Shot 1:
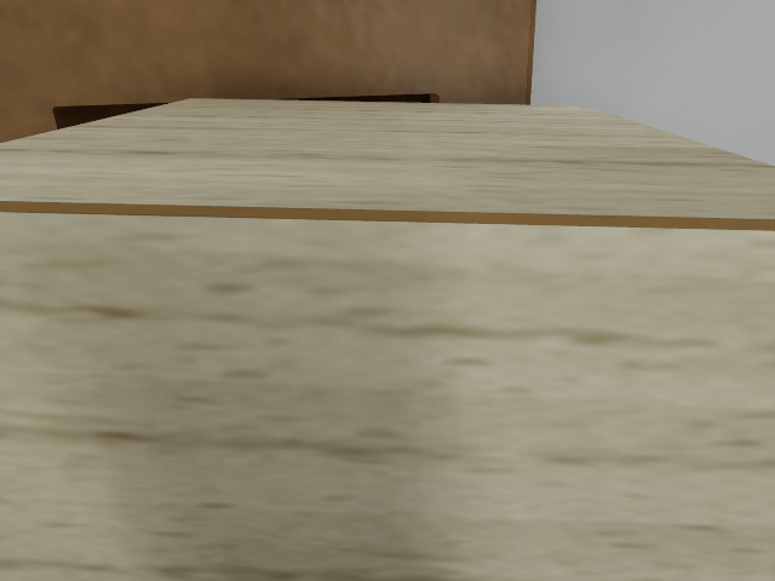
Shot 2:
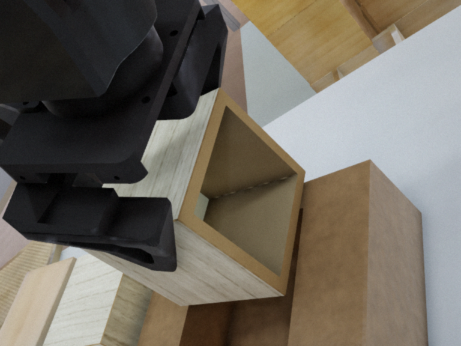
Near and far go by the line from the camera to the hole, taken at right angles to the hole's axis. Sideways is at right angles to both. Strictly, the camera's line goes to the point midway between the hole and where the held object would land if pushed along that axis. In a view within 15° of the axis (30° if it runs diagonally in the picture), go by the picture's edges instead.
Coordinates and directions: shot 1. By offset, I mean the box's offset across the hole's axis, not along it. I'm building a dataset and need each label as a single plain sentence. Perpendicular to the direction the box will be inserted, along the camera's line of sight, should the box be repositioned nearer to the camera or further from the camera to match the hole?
It should be repositioned further from the camera.
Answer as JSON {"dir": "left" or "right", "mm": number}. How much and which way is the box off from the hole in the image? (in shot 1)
{"dir": "right", "mm": 27.4}
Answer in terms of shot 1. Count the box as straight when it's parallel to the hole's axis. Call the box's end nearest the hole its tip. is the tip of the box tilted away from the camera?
no
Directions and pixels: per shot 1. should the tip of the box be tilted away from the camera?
yes
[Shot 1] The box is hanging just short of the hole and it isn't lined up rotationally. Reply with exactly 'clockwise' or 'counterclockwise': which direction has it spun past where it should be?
clockwise
